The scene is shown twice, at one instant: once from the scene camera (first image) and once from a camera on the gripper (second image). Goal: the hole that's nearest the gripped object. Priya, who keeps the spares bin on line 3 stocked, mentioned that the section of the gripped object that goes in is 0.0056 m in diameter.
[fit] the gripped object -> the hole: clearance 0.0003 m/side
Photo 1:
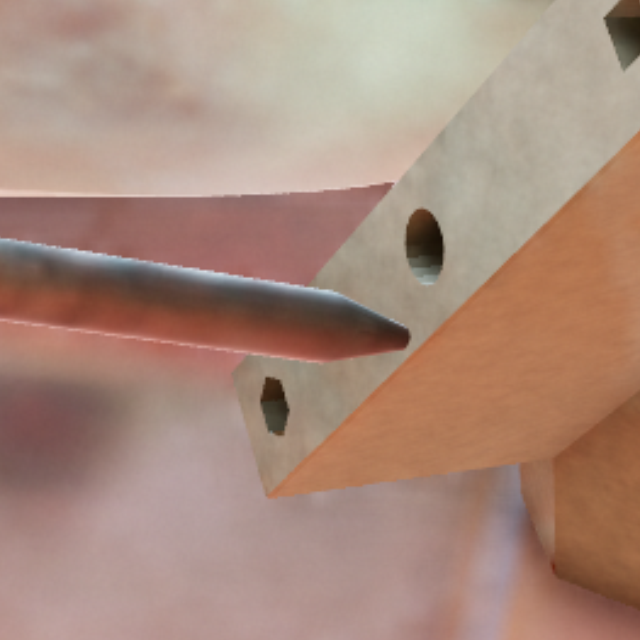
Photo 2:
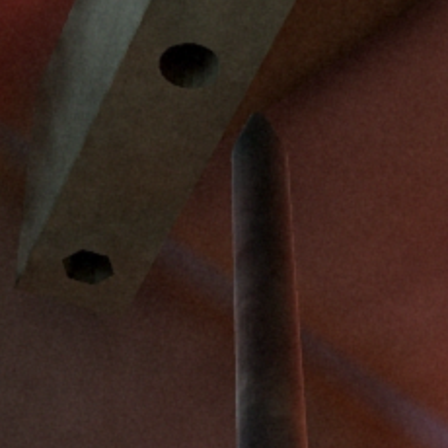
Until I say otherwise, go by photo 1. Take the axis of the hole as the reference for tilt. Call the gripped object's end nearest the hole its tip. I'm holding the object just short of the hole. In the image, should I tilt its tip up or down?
Up
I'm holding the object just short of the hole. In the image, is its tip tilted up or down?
Down
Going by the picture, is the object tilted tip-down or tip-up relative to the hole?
tip-down
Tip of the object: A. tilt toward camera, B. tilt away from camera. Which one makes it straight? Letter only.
A
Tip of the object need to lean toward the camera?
Yes
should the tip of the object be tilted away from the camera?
no
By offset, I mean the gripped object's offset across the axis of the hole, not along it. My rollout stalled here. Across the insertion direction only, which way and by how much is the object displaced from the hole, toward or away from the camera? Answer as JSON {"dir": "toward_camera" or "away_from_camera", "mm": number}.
{"dir": "toward_camera", "mm": 2.8}
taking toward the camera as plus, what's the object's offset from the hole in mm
+2.8 mm
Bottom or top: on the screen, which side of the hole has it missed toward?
bottom
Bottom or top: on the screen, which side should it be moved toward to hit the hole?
top
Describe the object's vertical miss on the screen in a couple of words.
Too far down
